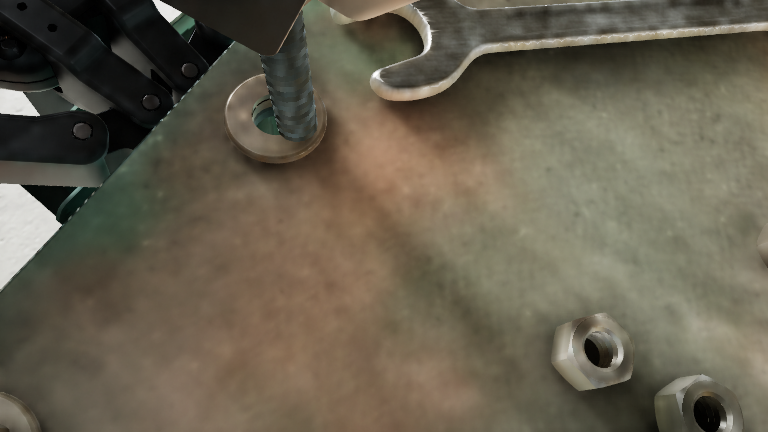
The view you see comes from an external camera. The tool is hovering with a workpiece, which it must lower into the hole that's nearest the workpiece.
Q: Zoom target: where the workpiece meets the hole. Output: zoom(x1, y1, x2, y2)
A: zoom(200, 20, 400, 220)
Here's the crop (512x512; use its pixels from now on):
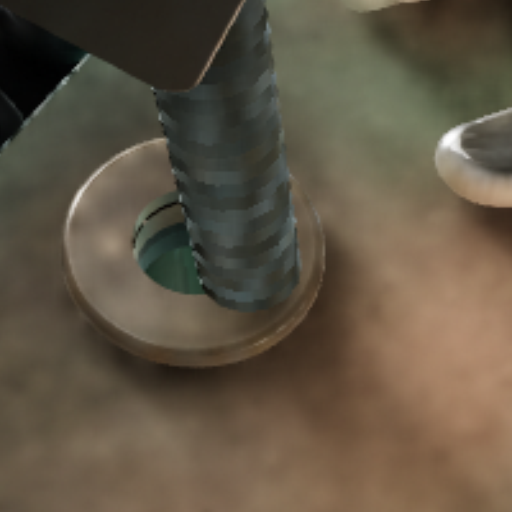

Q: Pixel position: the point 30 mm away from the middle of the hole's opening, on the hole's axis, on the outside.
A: (193, 26)

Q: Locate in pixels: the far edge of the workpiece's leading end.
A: (252, 231)

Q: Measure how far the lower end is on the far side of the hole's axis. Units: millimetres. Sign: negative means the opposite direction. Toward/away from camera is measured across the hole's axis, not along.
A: -4.7

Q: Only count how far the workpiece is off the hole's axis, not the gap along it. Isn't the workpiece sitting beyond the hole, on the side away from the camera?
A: No

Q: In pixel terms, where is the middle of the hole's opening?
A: (194, 241)

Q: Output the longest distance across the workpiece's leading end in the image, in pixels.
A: 103 px

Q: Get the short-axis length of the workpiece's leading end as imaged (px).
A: 83 px

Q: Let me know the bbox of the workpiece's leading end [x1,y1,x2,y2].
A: [199, 232, 302, 316]

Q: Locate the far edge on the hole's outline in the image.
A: (196, 189)

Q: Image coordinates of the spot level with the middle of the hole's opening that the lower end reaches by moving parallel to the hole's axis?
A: (249, 290)

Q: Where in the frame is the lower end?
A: (250, 274)

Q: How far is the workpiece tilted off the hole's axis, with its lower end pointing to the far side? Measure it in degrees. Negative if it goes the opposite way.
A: -5

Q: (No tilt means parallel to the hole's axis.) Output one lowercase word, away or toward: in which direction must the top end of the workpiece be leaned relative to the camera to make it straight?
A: toward

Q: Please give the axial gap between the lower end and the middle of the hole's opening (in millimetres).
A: 2.9 mm

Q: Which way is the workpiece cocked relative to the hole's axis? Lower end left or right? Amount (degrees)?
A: Right, 8°
